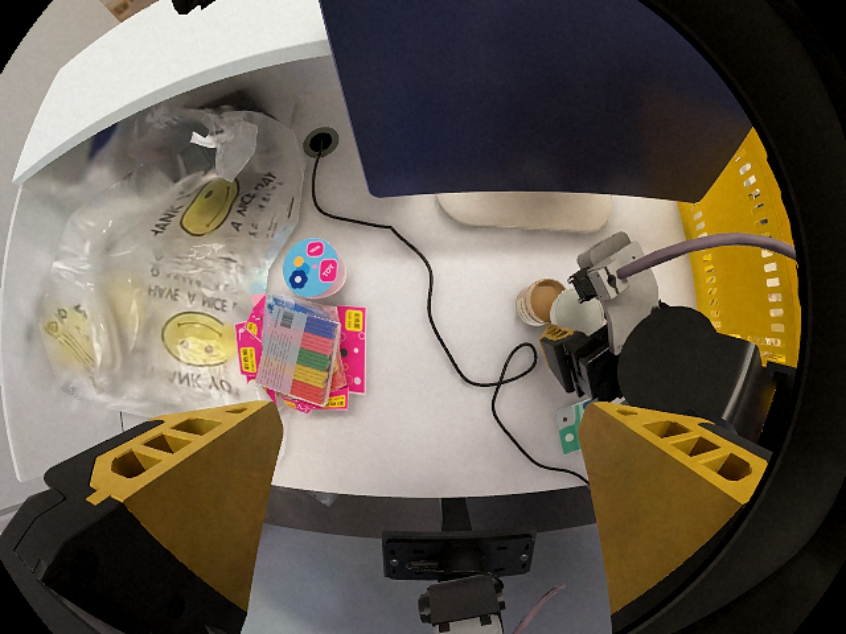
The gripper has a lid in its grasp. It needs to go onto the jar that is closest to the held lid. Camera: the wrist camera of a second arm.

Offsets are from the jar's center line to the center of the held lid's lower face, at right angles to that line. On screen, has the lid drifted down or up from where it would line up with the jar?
Down

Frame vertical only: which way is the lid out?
Toward the bottom

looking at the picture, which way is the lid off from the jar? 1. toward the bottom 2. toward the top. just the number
1

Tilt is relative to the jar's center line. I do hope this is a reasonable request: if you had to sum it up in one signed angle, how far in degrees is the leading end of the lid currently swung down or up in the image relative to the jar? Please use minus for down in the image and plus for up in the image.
-14°

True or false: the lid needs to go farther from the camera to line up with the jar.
False

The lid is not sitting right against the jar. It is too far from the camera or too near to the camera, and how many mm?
Too far from the camera, by 15.5 mm.
